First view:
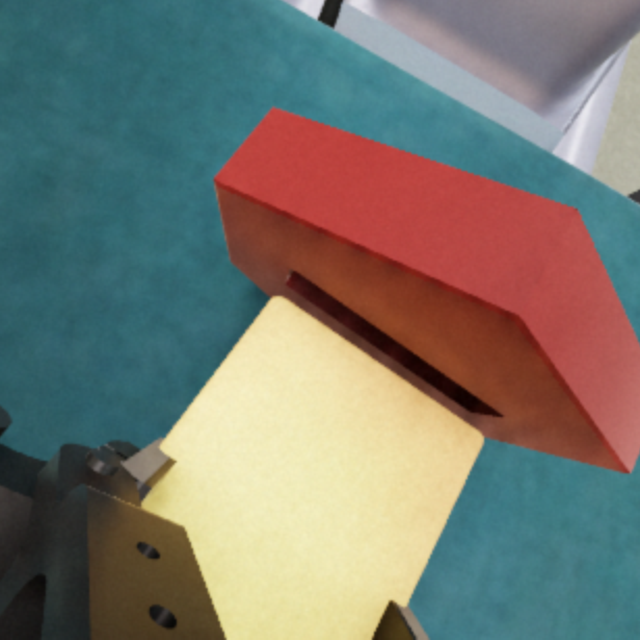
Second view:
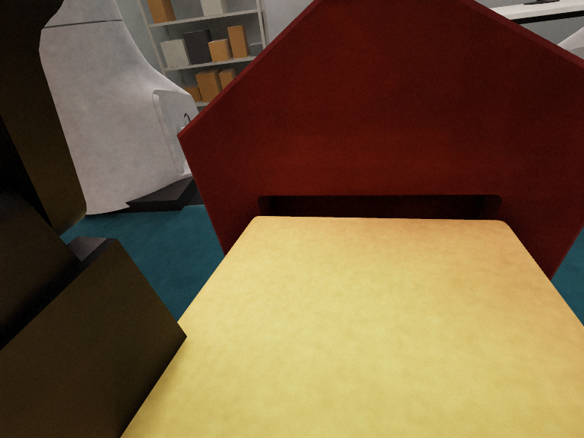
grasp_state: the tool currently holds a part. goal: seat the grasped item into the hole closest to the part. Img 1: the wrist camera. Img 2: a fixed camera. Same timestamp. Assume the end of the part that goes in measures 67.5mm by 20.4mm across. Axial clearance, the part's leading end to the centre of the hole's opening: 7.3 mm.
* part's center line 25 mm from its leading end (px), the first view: (326, 451)
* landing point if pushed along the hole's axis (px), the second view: (365, 229)
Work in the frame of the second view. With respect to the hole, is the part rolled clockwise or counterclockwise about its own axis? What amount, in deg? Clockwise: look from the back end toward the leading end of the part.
0°
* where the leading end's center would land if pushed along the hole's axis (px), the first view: (387, 348)
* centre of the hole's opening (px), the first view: (390, 347)
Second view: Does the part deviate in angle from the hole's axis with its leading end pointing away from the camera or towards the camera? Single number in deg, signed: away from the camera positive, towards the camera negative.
7
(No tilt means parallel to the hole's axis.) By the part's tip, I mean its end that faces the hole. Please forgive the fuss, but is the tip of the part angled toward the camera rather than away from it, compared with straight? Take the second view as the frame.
No
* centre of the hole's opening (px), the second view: (365, 224)
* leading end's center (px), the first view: (374, 370)
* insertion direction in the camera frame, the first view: [0.53, -0.81, 0.26]
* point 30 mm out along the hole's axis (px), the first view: (330, 444)
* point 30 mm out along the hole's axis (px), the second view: (364, 305)
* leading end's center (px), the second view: (365, 245)
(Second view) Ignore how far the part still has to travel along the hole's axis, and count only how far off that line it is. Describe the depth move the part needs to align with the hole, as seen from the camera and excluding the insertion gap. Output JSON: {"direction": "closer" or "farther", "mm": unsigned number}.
{"direction": "closer", "mm": 2.2}
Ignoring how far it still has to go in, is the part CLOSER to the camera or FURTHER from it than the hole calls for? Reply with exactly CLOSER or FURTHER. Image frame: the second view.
FURTHER
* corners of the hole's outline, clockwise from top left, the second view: (255, 195), (504, 194), (482, 254), (268, 245)
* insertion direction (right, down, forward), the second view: [0.22, -0.60, 0.77]
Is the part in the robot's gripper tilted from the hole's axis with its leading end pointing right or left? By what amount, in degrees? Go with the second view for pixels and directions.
0°
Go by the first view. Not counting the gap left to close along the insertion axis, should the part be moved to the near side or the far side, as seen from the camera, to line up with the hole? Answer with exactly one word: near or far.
near
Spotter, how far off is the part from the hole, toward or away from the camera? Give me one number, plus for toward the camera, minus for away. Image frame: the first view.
-2.1 mm
